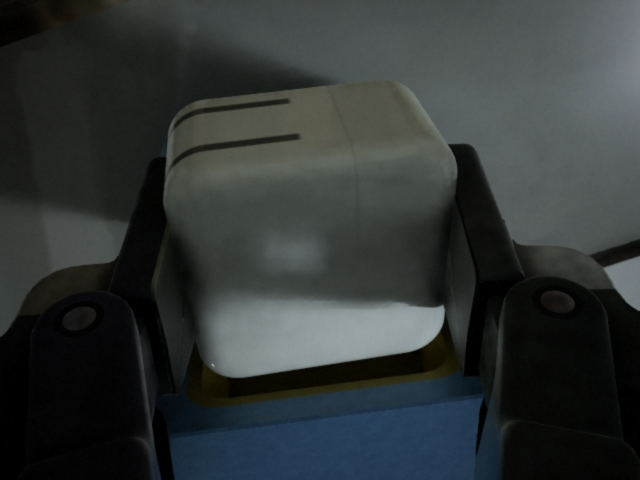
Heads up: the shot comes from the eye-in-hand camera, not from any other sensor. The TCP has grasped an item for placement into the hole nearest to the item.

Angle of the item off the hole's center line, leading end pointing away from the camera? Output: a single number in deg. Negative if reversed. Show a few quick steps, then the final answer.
If it were straight, the item would be seen about 46° from end-on
It's seen about 46° from end-on
Its back end leans 46 - 46 = 0°
=> 0

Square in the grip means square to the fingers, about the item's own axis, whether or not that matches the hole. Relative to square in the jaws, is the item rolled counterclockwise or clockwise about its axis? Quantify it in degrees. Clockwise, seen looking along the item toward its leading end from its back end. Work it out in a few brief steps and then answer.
Across its leading end, its midline runs from [218, 336] to [412, 307]
Square in the fingers, that would run from [219, 327] to [415, 315]
So it's rolled about 7° counterclockwise
=> 7° counterclockwise

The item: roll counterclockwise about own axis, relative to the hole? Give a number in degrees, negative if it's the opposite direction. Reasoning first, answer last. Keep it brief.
Across its leading end, its midline runs from [218, 336] to [412, 307]
Matched to the hole, that would run from [218, 331] to [414, 311]
So it's rolled about 4° counterclockwise
=> 4

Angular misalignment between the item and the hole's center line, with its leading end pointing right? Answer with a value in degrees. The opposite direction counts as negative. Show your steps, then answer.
Leading end at [317, 321]
30 mm back along its center line: [307, 195]
If it were straight, that would be at [301, 195]
The difference has a component of 6.3 px right
At about 5.85 px/mm, that's 6.3 / 5.85 = 1.1 mm
Its back end leans asin(1.1 / 30) = 2° that way, so its leading end points left
=> -2

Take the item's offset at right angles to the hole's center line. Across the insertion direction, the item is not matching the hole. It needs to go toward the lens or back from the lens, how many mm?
Back from the lens, 1.6 mm.

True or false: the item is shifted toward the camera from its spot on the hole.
True

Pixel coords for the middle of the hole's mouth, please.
[319, 326]

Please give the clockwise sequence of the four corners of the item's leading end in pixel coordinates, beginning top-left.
[216, 293], [396, 267], [431, 354], [220, 387]

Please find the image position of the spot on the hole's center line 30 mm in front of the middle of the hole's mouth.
[304, 205]

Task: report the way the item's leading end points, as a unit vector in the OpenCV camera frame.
[0.05, 0.80, 0.60]

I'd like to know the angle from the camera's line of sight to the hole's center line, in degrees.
46

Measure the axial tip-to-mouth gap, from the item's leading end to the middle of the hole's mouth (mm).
3.1

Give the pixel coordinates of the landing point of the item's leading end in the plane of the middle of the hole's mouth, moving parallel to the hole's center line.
[318, 332]

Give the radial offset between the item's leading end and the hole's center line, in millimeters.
1.7
